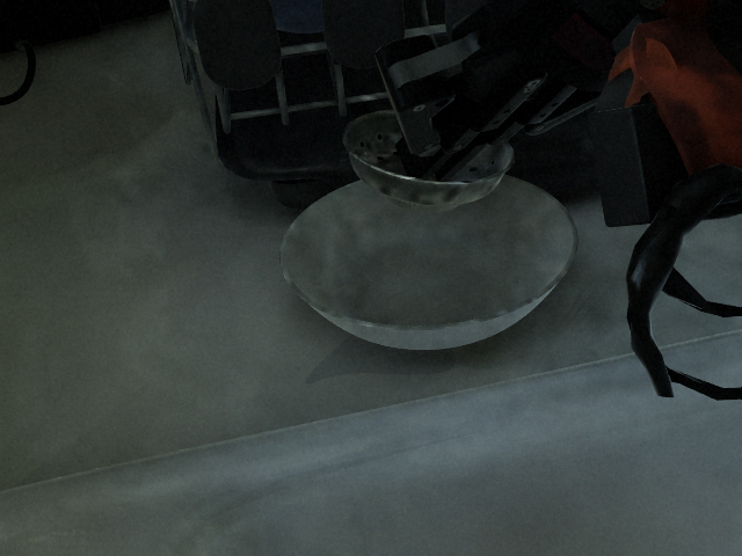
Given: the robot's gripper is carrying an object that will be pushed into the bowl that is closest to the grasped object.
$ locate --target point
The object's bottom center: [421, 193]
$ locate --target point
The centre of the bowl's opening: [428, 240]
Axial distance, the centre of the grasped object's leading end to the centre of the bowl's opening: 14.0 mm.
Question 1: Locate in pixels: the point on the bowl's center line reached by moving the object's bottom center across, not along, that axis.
[426, 214]

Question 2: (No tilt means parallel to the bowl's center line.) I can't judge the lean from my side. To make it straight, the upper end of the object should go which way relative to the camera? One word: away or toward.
toward

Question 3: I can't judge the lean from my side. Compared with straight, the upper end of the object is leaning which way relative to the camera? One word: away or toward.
away

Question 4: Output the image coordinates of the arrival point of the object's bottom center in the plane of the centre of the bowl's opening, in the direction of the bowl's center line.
[423, 218]

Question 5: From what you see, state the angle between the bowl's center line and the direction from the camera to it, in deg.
57.3 degrees

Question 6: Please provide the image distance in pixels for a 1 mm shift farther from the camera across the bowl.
1.2

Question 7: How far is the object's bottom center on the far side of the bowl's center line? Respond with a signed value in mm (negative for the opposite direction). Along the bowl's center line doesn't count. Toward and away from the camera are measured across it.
19.6

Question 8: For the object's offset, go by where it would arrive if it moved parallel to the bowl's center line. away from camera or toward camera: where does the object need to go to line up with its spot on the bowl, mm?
toward camera, 19.6 mm

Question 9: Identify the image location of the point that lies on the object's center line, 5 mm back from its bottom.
[423, 183]

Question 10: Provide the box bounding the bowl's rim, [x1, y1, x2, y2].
[287, 170, 572, 325]

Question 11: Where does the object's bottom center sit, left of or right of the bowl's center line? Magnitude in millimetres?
left, 1.2 mm

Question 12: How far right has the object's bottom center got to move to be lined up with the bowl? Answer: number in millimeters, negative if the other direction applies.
1.2

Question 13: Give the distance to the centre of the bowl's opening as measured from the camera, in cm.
56.0 cm

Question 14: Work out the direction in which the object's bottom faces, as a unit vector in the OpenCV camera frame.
[-0.11, 0.86, 0.50]
